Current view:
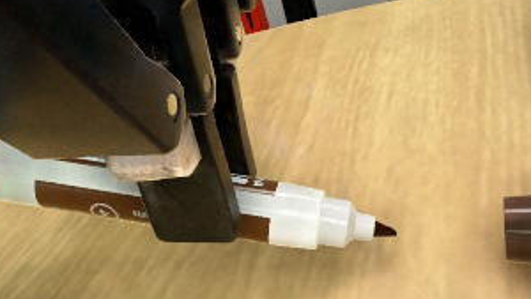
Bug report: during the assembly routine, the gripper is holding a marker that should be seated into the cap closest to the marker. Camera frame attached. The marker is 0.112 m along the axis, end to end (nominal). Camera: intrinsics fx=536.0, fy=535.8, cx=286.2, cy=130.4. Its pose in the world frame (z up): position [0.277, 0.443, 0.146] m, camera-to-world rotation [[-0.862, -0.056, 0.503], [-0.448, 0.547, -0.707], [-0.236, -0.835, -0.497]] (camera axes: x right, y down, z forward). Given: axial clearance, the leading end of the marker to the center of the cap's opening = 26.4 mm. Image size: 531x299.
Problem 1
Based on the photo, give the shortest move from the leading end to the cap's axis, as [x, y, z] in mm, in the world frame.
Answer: [-0.1, 0.6, 3.0]
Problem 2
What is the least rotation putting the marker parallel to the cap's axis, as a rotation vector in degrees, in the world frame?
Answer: [-3, 17, -7]
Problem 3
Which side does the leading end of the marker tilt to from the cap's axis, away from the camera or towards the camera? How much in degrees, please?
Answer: 17° away
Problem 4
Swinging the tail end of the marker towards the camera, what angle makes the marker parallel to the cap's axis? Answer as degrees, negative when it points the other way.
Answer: -17
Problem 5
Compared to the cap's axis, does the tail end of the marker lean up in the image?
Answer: yes
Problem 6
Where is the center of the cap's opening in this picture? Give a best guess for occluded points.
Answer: (504, 228)
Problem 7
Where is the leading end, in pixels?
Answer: (397, 233)
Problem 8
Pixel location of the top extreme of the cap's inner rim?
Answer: (503, 199)
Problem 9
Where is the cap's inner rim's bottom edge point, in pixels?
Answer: (506, 258)
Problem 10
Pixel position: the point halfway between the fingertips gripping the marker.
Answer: (211, 205)
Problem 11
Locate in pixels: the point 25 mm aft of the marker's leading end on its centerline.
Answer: (304, 217)
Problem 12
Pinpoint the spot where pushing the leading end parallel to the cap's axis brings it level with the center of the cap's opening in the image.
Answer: (505, 236)
